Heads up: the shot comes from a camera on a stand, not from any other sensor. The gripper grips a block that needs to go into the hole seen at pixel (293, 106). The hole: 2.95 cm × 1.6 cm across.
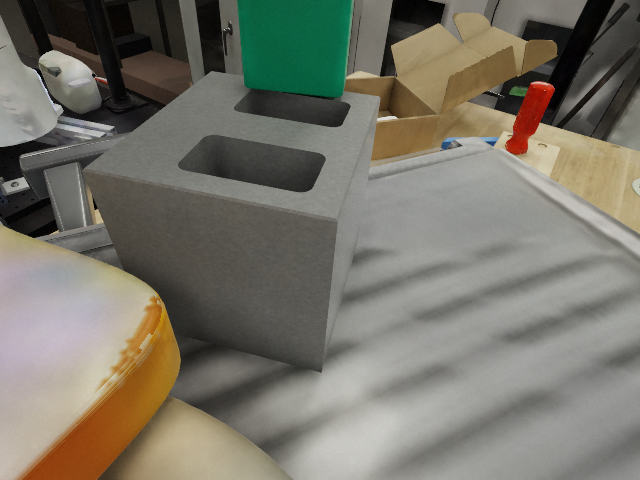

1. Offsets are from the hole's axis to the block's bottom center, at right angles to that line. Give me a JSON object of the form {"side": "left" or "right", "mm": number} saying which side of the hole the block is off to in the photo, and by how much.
{"side": "right", "mm": 0.8}
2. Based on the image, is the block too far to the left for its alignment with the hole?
No
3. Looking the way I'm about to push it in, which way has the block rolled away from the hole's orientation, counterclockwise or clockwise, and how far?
Counterclockwise, 7°.
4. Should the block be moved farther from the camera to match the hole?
No
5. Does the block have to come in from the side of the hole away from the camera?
Yes
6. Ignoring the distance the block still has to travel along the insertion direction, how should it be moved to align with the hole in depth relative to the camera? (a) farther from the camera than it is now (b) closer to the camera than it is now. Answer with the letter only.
b
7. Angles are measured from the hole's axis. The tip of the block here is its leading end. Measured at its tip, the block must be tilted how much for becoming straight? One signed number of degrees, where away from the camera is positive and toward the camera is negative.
-2°
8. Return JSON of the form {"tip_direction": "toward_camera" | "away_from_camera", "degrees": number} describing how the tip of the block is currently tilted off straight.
{"tip_direction": "away_from_camera", "degrees": 2}
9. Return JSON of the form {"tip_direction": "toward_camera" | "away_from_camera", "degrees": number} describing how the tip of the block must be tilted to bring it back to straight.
{"tip_direction": "toward_camera", "degrees": 2}
